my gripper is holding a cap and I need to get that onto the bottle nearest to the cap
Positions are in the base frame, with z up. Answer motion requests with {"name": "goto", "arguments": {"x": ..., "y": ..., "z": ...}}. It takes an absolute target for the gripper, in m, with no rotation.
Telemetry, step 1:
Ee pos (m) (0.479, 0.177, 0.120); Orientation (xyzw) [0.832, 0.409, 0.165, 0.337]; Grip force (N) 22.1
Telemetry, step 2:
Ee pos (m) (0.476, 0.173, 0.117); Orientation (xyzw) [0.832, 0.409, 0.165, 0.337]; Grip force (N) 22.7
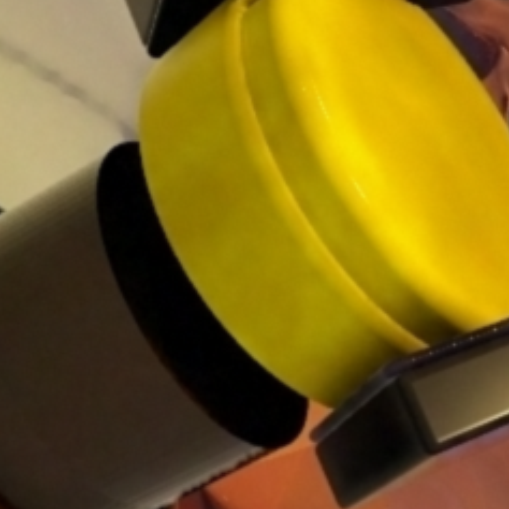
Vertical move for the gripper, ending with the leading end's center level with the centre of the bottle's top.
{"name": "goto", "arguments": {"x": 0.476, "y": 0.173, "z": 0.107}}

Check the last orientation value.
[0.832, 0.409, 0.165, 0.337]

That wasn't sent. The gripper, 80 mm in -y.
{"name": "goto", "arguments": {"x": 0.476, "y": 0.093, "z": 0.117}}
